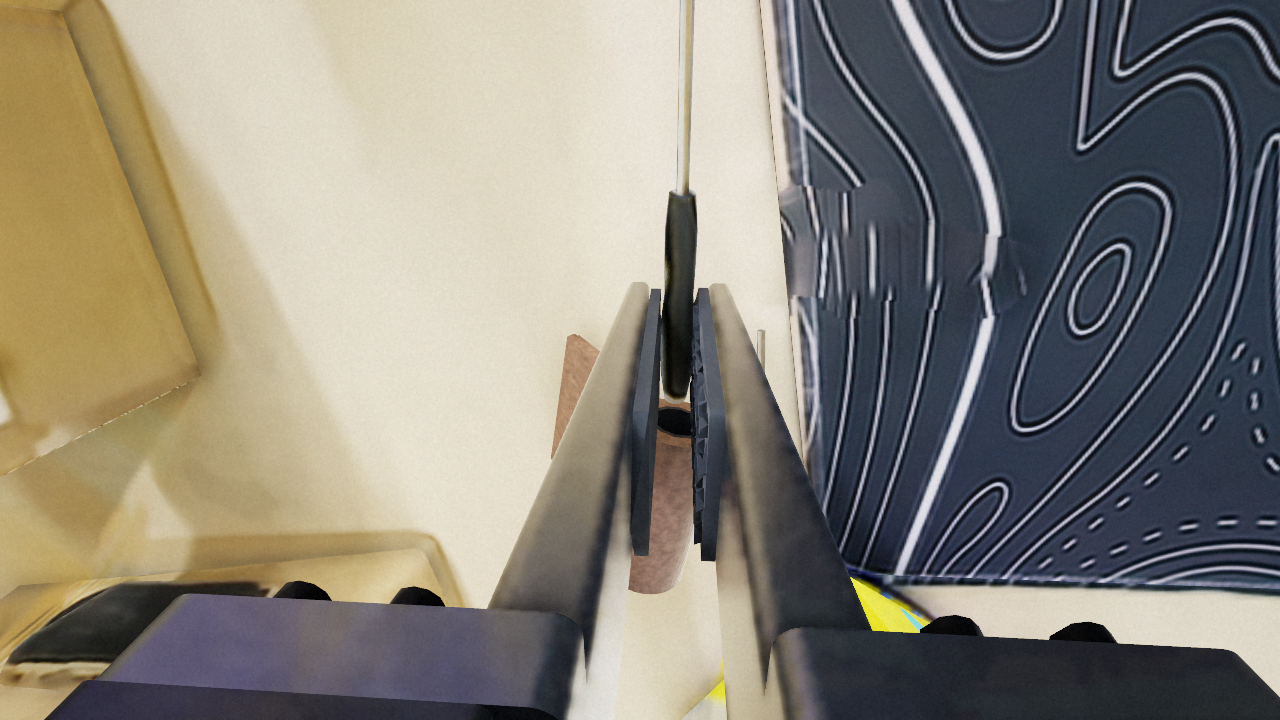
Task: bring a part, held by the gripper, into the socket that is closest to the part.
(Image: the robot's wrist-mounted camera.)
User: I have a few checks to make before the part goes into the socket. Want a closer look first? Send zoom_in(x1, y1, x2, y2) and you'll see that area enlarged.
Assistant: zoom_in(590, 240, 810, 460)
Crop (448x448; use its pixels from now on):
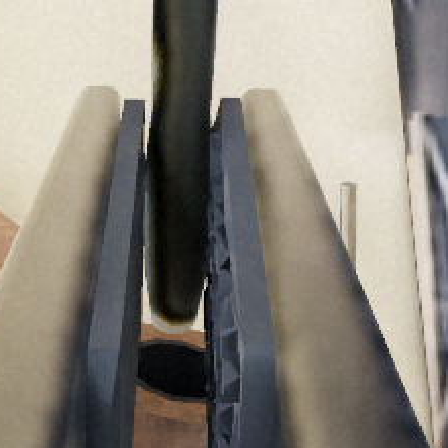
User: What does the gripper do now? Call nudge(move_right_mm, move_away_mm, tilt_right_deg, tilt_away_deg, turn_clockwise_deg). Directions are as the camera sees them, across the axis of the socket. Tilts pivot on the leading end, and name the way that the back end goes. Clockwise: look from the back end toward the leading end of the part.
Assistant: nudge(2.0, 0.0, 8, 14, 0)
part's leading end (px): [173, 318]
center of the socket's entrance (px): [179, 369]
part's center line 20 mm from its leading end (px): [178, 166]
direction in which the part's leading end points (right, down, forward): [0.01, 0.79, 0.61]
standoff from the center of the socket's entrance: 0.0061 m
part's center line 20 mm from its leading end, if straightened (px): [213, 150]
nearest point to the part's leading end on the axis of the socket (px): [190, 323]
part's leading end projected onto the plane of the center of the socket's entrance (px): [162, 365]
